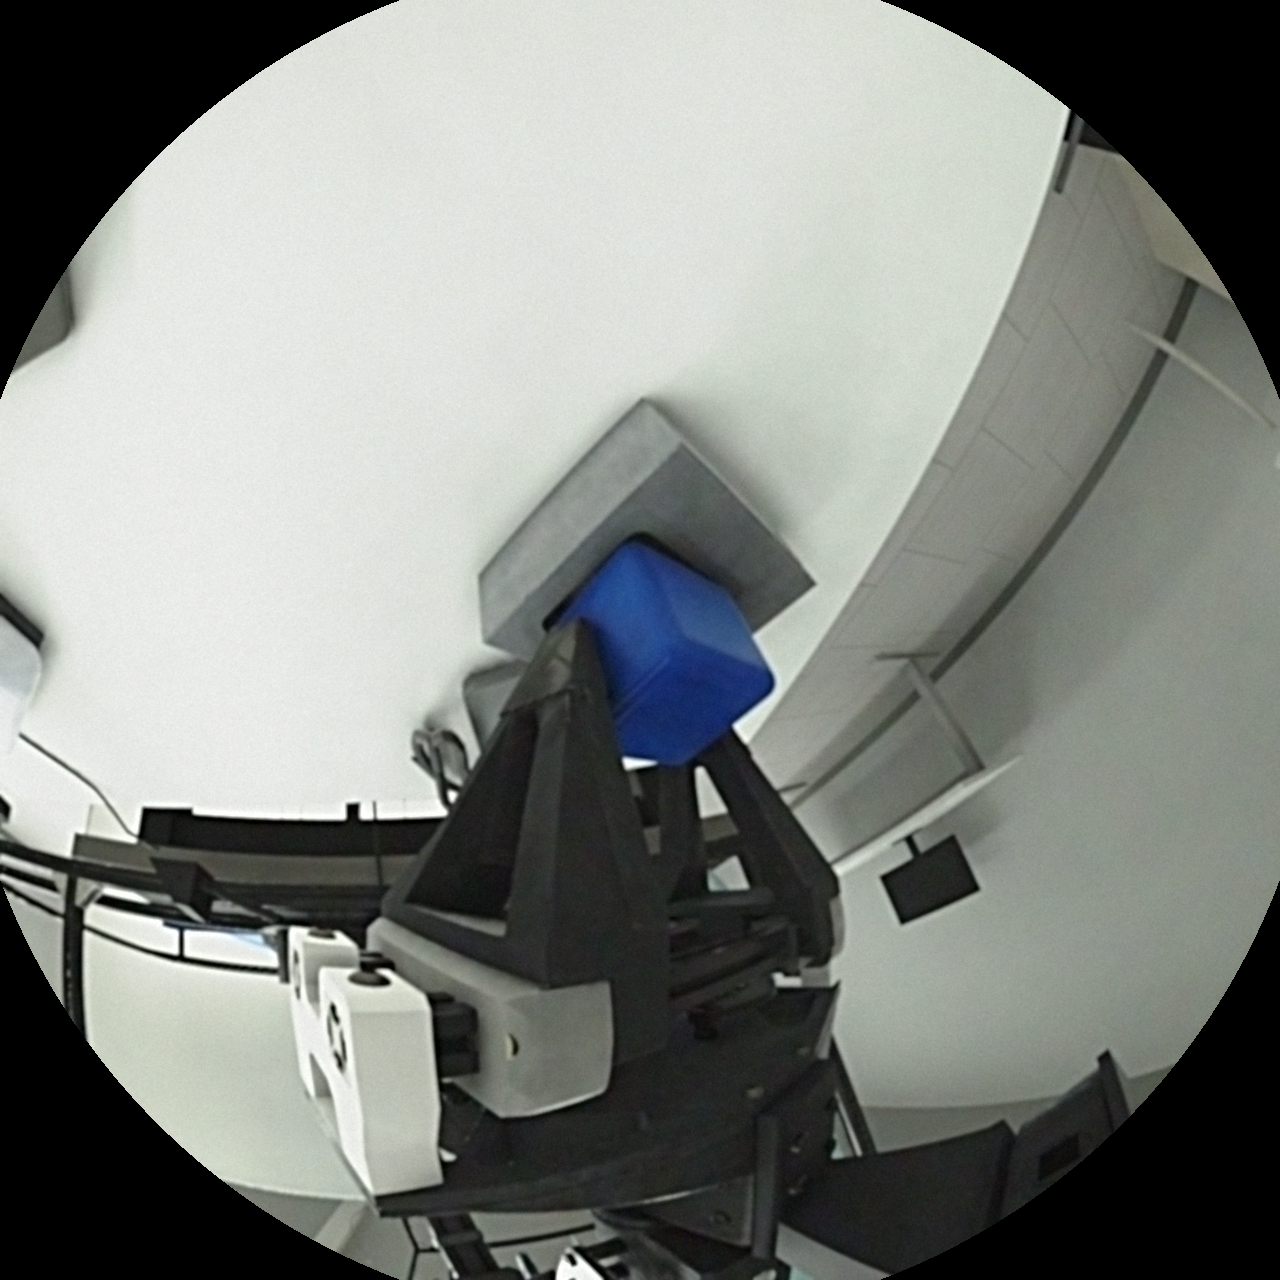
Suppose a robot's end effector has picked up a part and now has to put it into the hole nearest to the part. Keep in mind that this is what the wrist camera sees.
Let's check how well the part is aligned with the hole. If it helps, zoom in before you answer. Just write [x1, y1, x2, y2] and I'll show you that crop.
[430, 420, 790, 780]
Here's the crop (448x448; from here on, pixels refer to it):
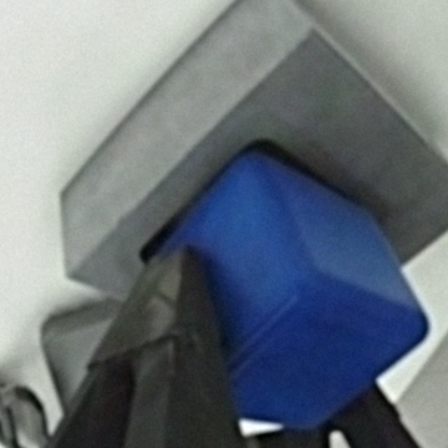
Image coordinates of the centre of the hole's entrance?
(256, 234)
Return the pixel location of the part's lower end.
(256, 236)
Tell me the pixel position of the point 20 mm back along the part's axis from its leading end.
(282, 301)
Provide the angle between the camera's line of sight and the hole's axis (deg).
48 deg
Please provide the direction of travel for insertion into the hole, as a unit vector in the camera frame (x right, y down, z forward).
[-0.28, -0.74, 0.61]
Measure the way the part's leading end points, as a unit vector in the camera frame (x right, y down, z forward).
[-0.27, -0.73, 0.63]
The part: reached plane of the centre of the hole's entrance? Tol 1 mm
yes
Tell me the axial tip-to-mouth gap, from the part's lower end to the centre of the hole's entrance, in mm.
0.7 mm
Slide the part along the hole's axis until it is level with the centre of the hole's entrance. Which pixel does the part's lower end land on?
(255, 234)
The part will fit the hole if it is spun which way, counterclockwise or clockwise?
clockwise
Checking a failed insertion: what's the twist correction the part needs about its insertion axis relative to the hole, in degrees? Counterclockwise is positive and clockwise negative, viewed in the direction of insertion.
-6°
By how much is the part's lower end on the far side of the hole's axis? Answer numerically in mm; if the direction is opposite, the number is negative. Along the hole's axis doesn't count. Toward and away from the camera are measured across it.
-0.3
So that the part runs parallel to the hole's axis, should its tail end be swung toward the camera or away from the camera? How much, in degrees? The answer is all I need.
away, 1 deg
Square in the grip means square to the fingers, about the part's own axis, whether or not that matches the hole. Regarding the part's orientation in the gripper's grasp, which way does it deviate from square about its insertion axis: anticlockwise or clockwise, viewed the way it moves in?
Anticlockwise
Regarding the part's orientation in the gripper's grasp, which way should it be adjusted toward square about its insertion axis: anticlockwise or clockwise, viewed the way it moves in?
Clockwise
